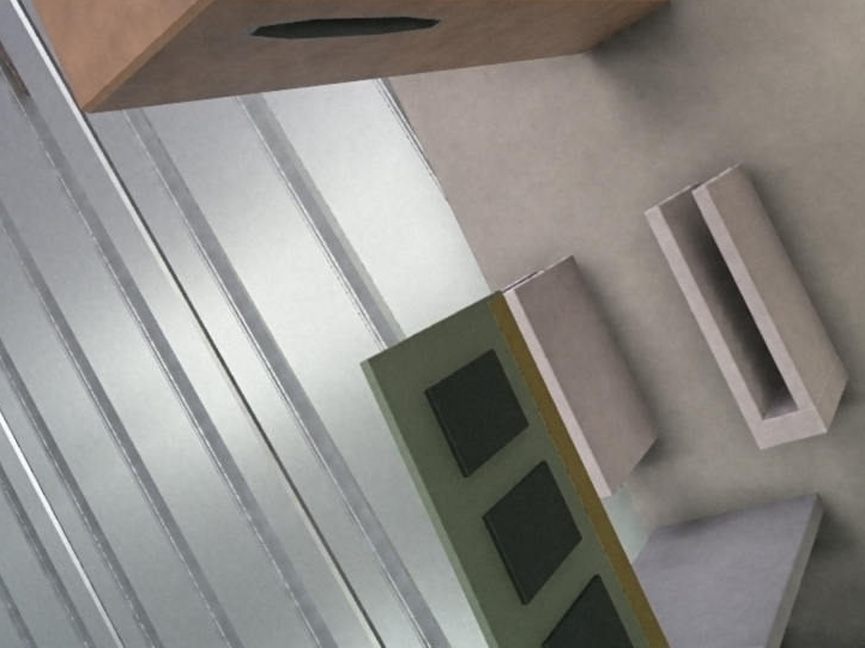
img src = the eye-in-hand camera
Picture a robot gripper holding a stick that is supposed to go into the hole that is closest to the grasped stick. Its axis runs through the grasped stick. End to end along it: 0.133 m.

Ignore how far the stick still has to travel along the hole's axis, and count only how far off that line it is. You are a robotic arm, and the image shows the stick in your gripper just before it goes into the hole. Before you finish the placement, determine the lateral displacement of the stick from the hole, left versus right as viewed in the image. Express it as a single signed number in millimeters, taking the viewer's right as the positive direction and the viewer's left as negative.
-5.5 mm

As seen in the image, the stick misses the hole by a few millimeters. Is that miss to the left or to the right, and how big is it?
To the left, 5.5 mm

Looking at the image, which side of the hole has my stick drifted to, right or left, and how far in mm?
Left, 5.5 mm

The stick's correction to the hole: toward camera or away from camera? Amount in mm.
Toward camera, 15.5 mm.

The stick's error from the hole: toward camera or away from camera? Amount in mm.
Away from camera, 15.5 mm.

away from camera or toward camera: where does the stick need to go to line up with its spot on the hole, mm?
toward camera, 15.5 mm
